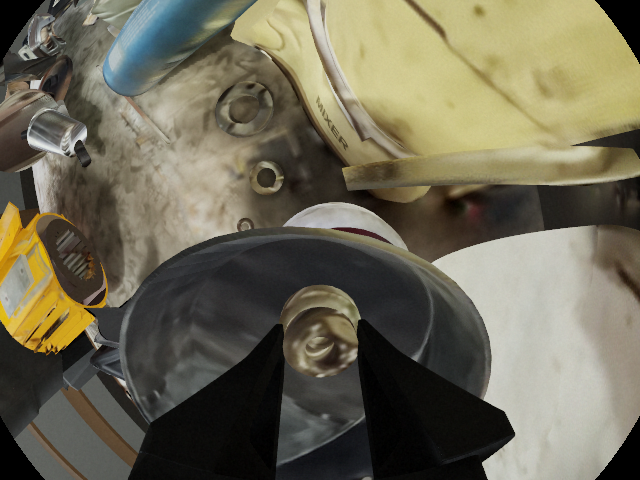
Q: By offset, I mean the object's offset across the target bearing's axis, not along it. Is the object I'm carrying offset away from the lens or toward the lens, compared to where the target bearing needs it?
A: It's offset away from the lens.
